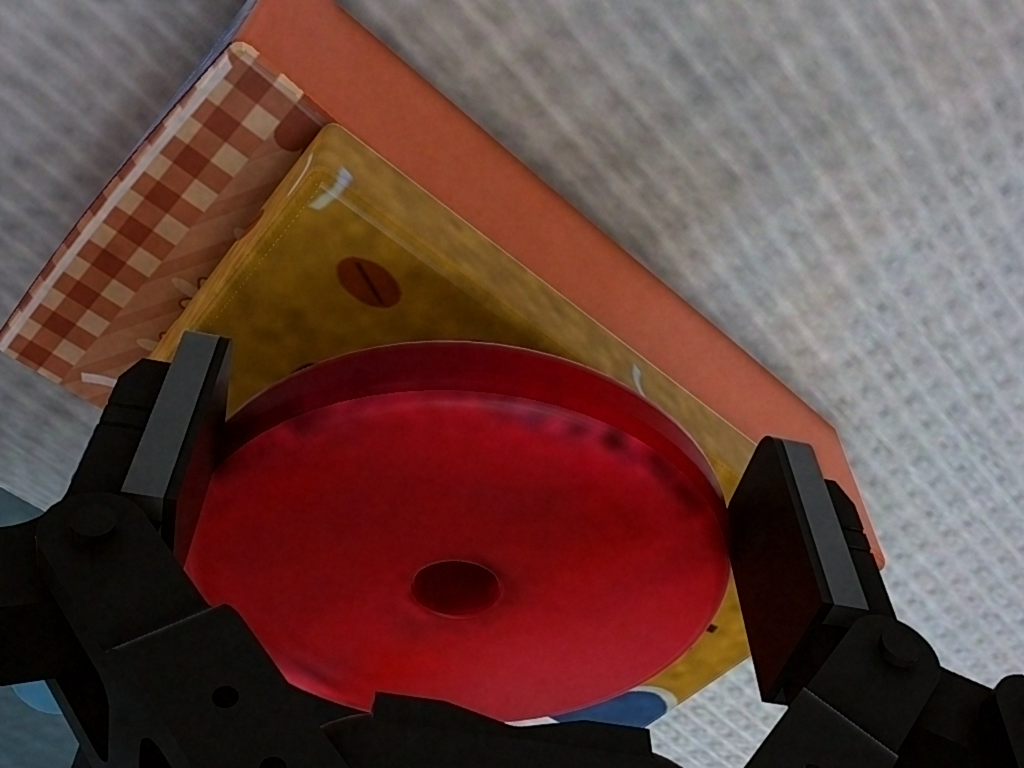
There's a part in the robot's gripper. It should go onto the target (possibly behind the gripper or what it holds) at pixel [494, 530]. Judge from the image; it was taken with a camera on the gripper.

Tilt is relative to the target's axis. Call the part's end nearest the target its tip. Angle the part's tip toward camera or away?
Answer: away

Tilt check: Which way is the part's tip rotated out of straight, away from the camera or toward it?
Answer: The tip is rotated 5° toward the camera.

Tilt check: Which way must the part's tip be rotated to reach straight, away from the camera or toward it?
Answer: The tip must be rotated 5° away from the camera.

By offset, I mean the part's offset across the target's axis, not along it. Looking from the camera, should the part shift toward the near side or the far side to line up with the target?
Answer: Far side

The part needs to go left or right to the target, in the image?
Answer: Right
